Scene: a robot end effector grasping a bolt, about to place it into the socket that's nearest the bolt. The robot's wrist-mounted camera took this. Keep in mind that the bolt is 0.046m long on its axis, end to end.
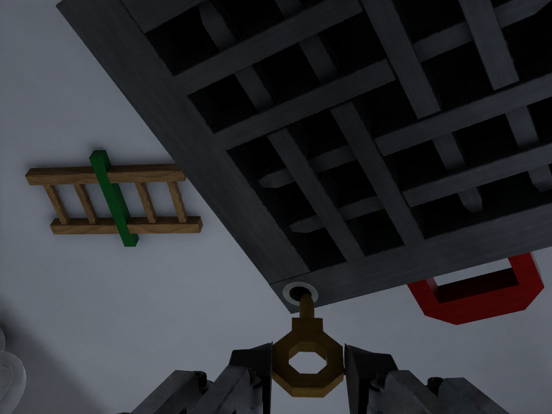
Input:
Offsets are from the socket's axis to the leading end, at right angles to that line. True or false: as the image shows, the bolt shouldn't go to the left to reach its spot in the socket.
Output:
False
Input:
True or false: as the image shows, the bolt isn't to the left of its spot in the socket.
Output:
True
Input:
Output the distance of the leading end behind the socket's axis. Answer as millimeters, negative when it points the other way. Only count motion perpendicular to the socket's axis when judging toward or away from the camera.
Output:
-2.9
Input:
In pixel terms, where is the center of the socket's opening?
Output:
(300, 294)
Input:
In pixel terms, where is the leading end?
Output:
(306, 296)
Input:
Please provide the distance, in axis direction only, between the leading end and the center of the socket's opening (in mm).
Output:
3.4
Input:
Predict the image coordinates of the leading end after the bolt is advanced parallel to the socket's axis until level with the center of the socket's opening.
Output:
(307, 290)
